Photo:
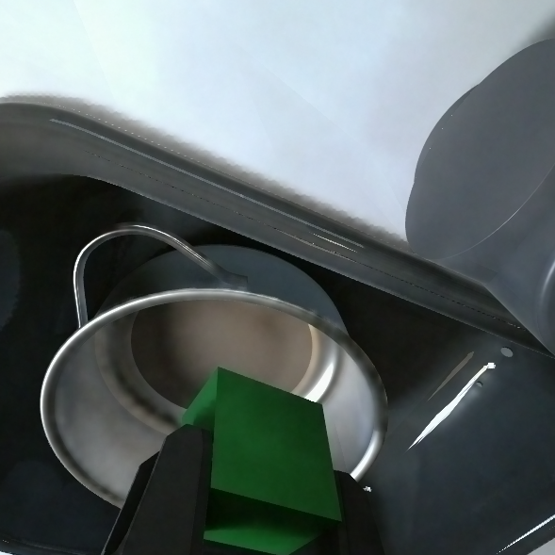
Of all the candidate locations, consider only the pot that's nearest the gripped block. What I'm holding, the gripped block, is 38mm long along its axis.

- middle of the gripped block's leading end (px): [251, 410]
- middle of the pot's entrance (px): [214, 439]
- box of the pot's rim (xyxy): [49, 300, 379, 526]
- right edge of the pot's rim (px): [375, 443]
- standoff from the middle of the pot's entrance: 5 mm
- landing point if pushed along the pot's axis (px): [251, 399]
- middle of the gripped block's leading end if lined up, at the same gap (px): [214, 450]
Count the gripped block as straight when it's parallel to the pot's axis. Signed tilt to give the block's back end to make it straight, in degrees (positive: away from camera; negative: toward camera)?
-7°
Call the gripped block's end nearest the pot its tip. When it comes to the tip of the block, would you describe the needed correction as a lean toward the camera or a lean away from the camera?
Away
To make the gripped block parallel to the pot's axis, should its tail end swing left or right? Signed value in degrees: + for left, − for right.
0
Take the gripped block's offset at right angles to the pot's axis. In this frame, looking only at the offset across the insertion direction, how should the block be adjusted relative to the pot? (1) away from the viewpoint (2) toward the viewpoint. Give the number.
1
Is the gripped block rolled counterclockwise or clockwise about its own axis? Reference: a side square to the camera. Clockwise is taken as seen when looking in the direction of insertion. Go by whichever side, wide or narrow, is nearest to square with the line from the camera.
clockwise
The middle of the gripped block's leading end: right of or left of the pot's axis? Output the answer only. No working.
right
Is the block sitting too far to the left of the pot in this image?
No
